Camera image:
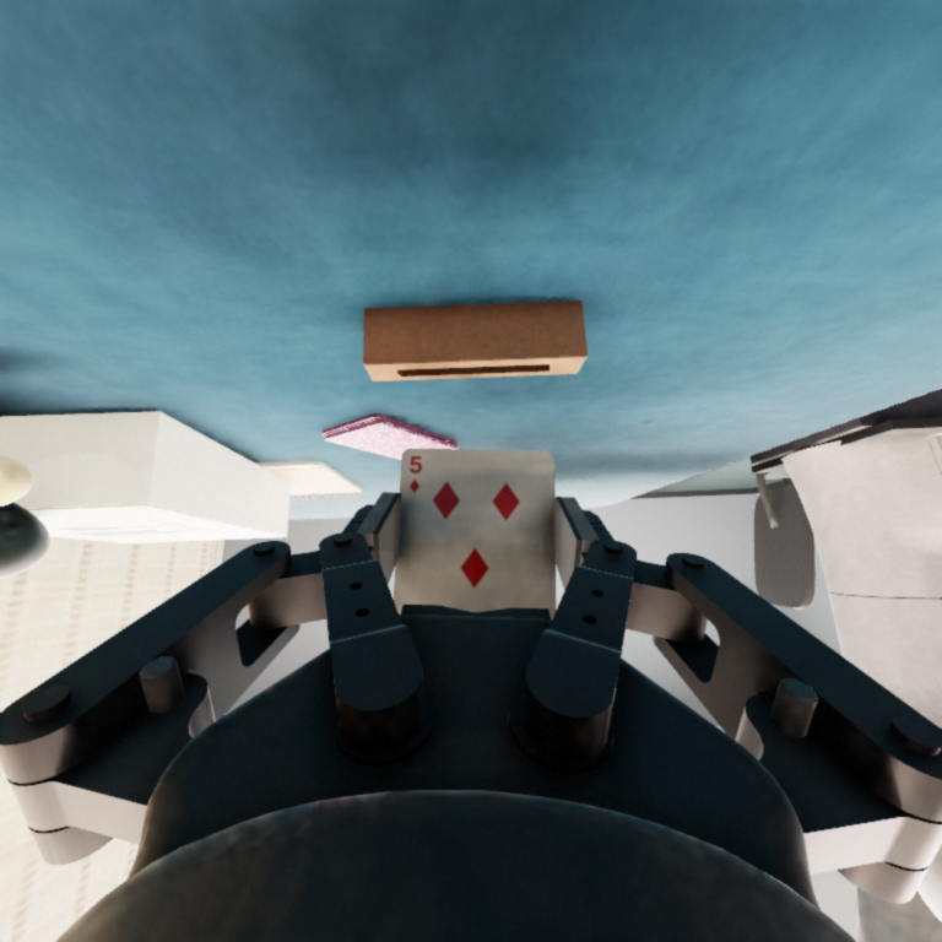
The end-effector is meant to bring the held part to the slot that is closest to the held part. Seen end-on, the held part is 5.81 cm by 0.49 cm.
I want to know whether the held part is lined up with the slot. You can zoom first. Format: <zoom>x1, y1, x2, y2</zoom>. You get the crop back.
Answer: <zoom>260, 270, 610, 620</zoom>
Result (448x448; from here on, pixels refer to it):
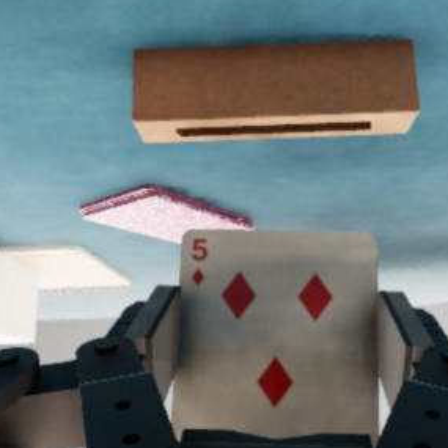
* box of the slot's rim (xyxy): [174, 121, 370, 136]
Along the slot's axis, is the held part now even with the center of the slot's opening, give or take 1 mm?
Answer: no
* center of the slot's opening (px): [274, 129]
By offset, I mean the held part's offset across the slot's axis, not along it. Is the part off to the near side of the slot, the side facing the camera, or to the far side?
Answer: far
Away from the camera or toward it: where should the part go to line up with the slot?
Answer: Toward it
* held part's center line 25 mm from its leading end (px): [278, 315]
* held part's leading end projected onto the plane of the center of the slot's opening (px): [275, 137]
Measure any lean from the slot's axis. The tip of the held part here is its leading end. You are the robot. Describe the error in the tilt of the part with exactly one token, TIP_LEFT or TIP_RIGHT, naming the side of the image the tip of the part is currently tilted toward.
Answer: TIP_RIGHT
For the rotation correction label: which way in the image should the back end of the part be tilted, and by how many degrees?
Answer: Right, 4°
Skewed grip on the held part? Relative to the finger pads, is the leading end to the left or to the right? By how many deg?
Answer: 0 degrees
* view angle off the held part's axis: 76 degrees
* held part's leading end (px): [280, 231]
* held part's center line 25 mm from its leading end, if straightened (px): [284, 315]
